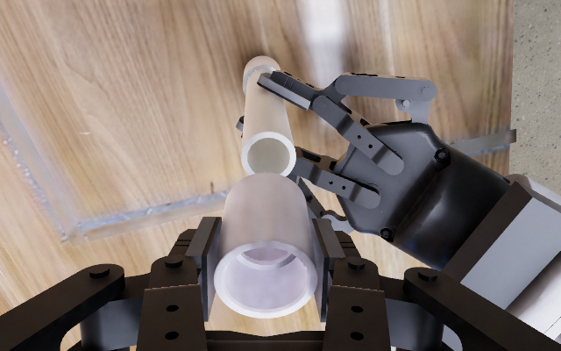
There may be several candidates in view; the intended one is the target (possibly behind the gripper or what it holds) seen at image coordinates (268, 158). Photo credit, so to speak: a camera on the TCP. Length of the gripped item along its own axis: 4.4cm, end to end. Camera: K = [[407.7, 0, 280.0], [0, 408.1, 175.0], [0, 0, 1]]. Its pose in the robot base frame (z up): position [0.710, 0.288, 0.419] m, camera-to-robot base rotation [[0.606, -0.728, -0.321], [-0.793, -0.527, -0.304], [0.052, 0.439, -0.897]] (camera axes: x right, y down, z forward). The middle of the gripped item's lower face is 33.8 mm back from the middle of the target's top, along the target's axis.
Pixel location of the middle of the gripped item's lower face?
(265, 207)
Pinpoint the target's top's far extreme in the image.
(269, 183)
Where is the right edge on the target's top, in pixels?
(296, 156)
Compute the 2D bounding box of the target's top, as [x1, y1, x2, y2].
[240, 132, 295, 182]
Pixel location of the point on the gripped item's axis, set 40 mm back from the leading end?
(265, 274)
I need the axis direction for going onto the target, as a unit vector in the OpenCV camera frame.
[-0.05, -0.44, 0.90]
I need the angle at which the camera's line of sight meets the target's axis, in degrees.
24°
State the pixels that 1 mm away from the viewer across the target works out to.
1.9
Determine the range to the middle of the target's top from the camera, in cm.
19.8 cm
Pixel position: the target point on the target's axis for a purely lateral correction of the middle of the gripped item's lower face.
(270, 191)
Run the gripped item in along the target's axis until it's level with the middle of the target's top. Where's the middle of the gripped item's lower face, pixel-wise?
(264, 172)
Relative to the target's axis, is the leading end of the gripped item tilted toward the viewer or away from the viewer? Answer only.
Toward
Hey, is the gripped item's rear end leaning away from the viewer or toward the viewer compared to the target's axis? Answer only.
Away
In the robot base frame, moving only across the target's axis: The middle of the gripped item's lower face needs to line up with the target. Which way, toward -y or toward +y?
+y
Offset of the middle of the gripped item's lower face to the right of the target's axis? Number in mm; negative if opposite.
-2.3
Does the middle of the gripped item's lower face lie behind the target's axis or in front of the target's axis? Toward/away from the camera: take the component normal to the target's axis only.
Behind
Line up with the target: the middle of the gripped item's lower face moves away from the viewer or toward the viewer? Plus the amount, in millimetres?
Toward, 7.6 mm
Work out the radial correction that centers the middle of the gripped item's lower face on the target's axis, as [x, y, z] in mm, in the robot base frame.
[7.3, 3.0, 0.0]
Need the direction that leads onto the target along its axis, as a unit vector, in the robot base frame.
[0.00, 0.00, -1.00]
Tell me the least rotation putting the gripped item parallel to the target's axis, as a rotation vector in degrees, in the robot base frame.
[-1, 3, 0]
